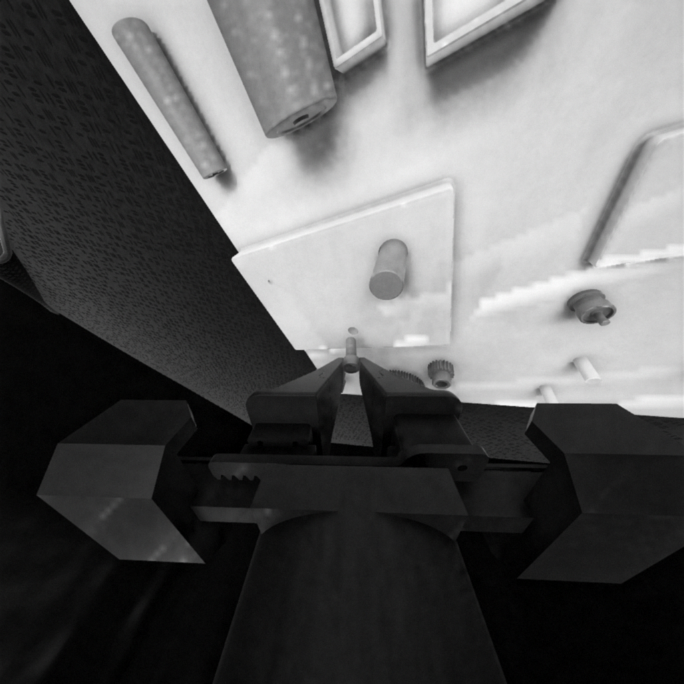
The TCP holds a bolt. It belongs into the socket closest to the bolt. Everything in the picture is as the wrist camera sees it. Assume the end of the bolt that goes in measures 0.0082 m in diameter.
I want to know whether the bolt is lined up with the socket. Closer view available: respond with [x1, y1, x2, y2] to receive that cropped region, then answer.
[300, 290, 400, 390]
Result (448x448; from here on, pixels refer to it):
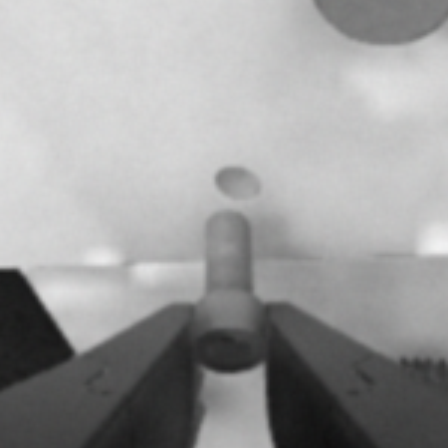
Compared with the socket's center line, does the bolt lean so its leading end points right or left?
Left
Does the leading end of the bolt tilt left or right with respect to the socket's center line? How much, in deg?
Left, 13.7°
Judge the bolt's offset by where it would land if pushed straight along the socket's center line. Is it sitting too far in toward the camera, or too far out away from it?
Too far in toward the camera
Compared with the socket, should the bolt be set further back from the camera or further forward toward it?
Further back
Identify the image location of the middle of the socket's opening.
(237,184)
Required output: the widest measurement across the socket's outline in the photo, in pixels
46 px
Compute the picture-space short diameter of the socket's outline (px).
32 px
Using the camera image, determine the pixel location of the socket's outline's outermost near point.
(242,168)
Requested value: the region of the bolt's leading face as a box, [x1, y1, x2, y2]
[205, 209, 250, 240]
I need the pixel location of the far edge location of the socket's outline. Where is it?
(232,199)
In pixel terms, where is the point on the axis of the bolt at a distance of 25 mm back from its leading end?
(229,335)
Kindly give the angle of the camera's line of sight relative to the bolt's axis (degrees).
46.2°
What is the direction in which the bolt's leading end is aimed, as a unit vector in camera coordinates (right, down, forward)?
[0.02, -0.73, 0.69]
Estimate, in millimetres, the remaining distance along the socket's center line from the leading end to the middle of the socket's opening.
13 mm
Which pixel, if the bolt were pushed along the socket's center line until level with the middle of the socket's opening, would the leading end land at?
(243,177)
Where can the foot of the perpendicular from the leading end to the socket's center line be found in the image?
(222,232)
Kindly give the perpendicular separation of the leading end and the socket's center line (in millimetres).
2 mm
